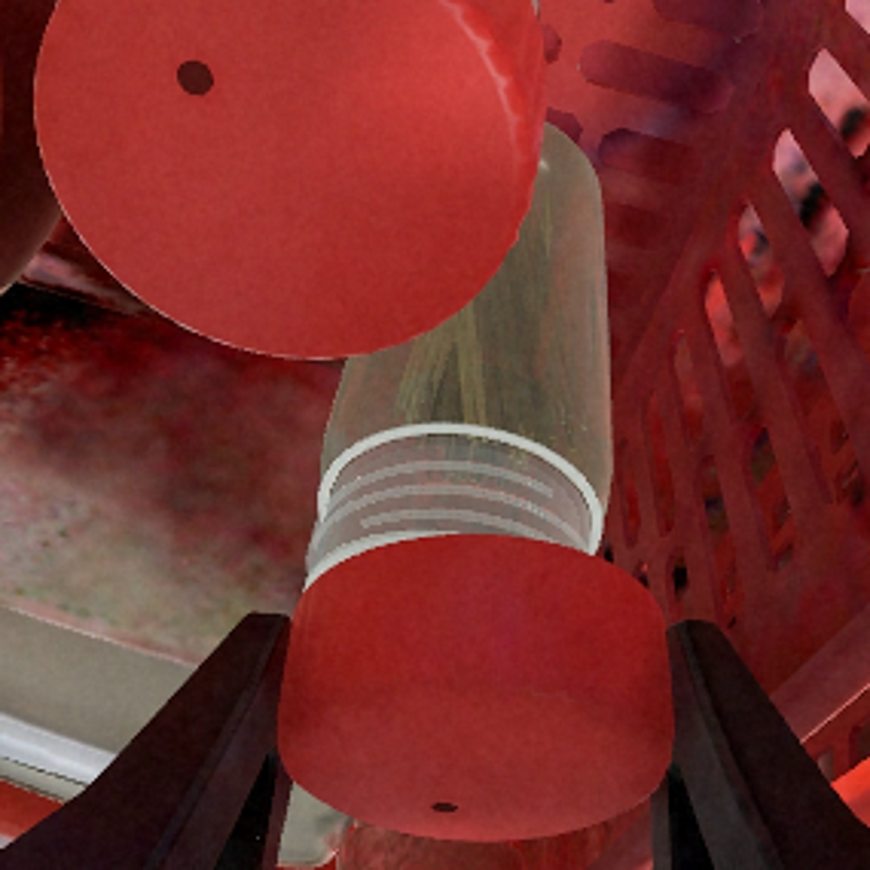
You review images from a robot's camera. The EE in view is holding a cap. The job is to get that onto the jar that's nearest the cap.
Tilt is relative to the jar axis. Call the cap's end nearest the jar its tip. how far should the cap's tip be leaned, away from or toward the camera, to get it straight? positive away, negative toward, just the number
-1.5°
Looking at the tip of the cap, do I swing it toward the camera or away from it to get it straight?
Toward
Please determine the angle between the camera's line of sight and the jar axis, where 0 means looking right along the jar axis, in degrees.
58.0 degrees
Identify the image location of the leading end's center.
(478, 648)
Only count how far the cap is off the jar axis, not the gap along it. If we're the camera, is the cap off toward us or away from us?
toward us
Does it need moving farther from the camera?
Yes.
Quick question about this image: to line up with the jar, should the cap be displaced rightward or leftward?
It should be displaced leftward.
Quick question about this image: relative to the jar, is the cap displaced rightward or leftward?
It's displaced rightward.
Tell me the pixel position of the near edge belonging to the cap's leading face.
(496, 532)
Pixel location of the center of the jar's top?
(444, 625)
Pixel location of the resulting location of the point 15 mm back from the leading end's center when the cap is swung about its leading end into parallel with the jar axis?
(465, 764)
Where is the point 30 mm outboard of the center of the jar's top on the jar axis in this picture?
(409, 860)
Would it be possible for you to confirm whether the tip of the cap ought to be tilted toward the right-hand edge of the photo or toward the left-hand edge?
It ought to be tilted toward the right-hand edge.
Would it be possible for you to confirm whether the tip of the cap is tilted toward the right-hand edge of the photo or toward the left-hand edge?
It is tilted toward the left-hand edge.
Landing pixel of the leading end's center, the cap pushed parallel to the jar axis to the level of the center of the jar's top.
(482, 620)
